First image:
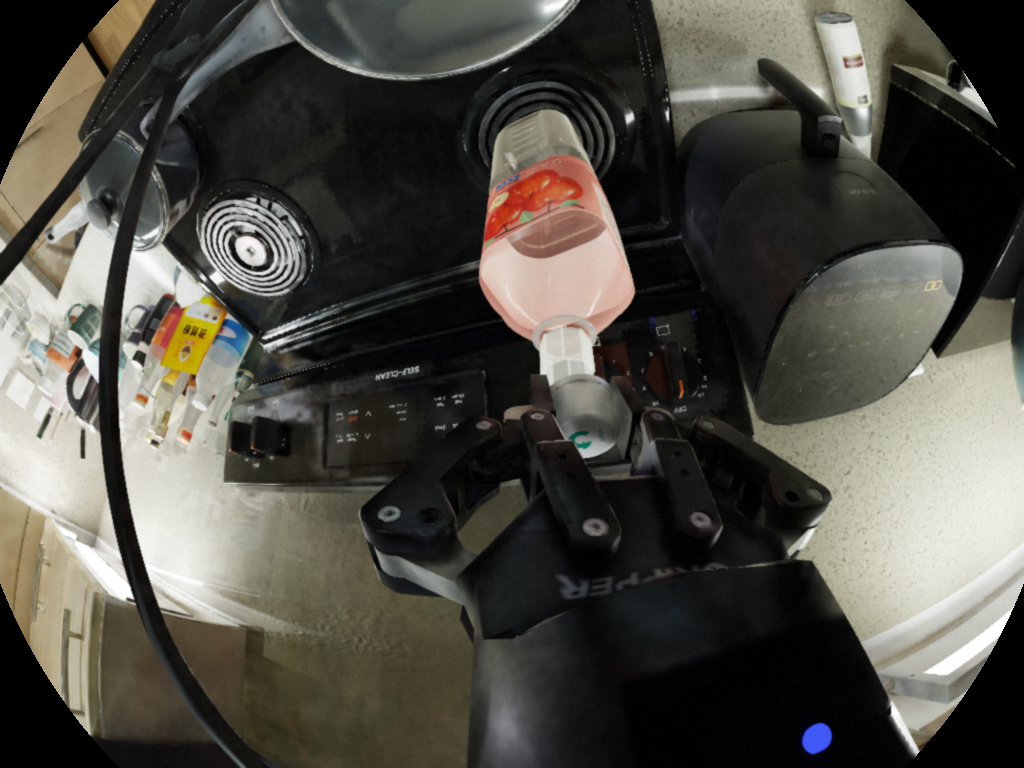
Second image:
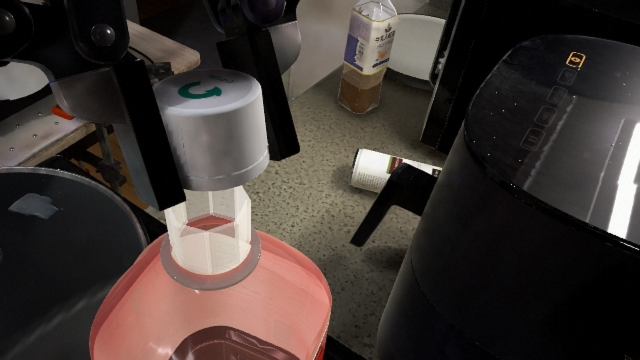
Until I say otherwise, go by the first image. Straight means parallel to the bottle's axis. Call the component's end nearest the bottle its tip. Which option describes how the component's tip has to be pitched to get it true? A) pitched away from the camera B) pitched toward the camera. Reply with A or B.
B

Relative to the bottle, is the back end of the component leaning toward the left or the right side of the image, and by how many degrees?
Toward the right side, 3 degrees

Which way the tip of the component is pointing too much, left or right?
It points too much to the left.

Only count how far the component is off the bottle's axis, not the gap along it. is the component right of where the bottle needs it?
yes

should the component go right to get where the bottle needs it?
no

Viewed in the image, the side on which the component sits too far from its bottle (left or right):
Right
